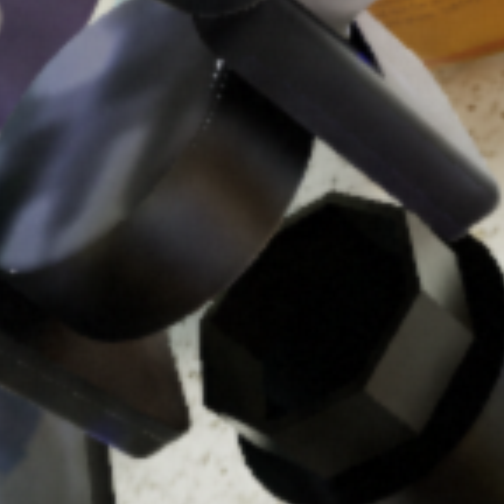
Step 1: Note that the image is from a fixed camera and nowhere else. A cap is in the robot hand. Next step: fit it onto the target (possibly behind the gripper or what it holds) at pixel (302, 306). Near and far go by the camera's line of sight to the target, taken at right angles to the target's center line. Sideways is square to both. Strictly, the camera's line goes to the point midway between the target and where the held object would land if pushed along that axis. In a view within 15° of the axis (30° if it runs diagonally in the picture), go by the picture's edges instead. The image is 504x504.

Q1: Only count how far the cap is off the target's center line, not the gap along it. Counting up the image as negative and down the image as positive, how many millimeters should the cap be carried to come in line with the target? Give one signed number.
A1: +0.9 mm
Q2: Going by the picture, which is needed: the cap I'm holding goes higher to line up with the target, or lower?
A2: lower
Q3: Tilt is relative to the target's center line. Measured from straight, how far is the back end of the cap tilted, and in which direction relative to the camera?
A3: 2°, away from the camera
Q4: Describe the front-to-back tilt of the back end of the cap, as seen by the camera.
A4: Leaning away from the camera
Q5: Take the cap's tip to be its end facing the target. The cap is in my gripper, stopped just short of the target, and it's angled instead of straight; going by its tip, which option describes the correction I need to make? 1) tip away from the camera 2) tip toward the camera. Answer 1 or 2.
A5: 1
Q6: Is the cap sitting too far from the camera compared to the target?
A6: Yes
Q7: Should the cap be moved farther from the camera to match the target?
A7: No
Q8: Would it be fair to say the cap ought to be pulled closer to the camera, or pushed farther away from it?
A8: pulled
